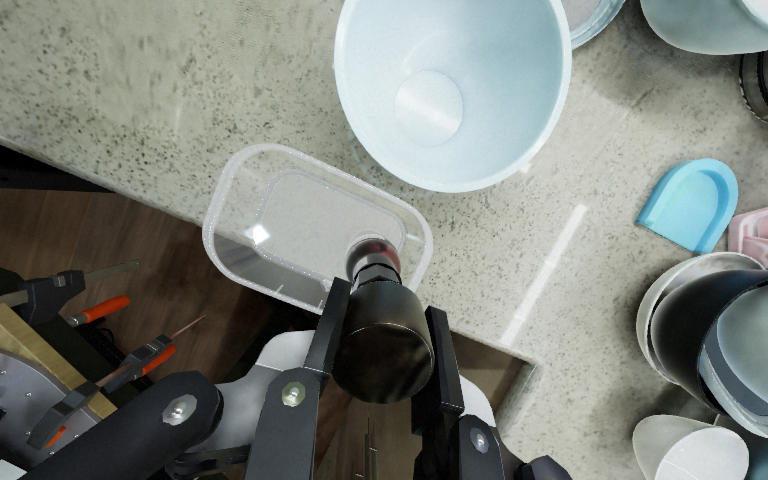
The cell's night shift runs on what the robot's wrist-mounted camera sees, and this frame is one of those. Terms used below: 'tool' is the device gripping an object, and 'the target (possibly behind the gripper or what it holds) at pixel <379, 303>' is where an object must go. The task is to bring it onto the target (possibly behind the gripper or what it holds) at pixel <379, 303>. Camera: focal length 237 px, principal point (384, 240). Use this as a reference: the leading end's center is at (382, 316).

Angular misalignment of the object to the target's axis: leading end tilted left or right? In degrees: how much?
6° right
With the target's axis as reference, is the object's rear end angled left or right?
left
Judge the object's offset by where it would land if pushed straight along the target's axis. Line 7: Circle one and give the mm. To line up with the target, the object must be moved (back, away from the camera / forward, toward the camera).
Back, away from the camera, 3.1 mm
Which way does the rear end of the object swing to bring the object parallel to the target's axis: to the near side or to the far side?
near side
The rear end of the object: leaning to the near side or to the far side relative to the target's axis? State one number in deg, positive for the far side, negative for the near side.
+10
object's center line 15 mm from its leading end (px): (382, 343)
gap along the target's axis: 21.0 mm
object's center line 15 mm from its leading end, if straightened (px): (386, 336)
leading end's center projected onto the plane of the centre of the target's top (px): (379, 297)
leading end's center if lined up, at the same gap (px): (383, 323)
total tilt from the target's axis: 12°
